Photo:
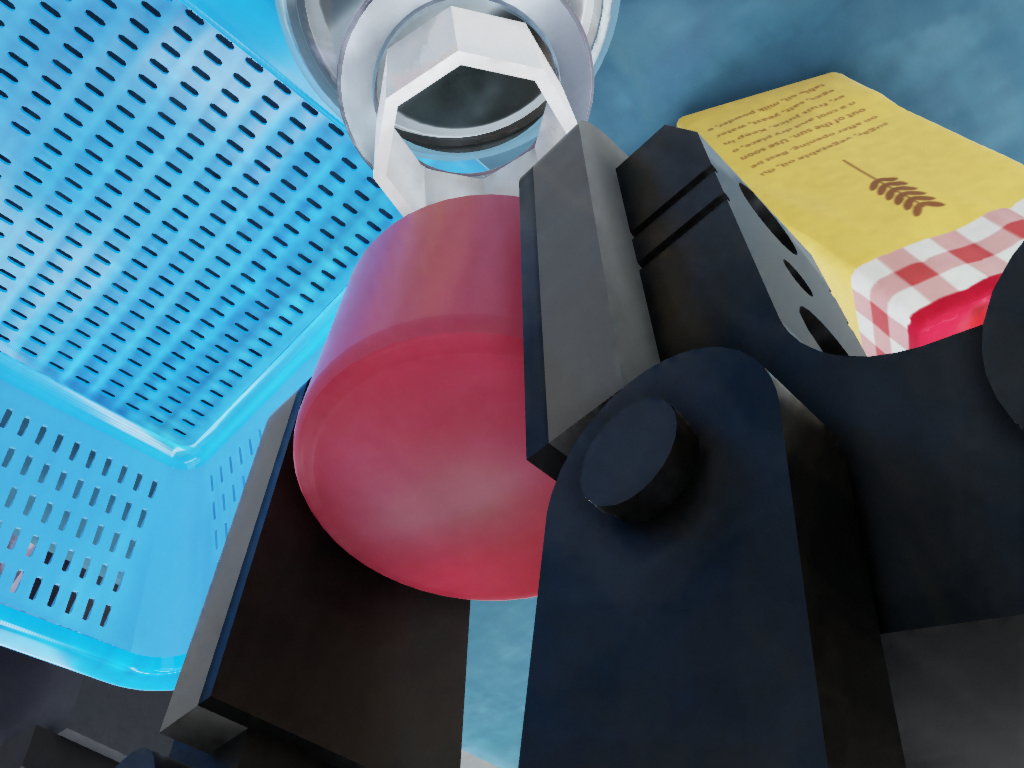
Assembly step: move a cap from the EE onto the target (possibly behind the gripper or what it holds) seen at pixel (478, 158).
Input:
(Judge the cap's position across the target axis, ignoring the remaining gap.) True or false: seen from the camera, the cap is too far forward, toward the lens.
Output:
False
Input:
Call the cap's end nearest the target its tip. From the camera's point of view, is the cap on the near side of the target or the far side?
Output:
The far side.
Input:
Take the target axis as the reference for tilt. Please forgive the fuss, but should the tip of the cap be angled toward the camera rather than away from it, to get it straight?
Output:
Yes
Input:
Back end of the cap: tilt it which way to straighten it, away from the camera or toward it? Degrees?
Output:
Away from the camera, 2°
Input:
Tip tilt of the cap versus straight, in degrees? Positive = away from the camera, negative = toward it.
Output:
+2°
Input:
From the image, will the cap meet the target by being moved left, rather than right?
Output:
No
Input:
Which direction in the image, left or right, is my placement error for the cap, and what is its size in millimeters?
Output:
Left, 1.1 mm
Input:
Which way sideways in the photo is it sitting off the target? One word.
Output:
left
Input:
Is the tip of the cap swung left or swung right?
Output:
It's swung right.
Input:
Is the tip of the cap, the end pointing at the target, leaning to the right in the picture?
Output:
Yes
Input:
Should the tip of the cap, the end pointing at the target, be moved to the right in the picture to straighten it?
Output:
No
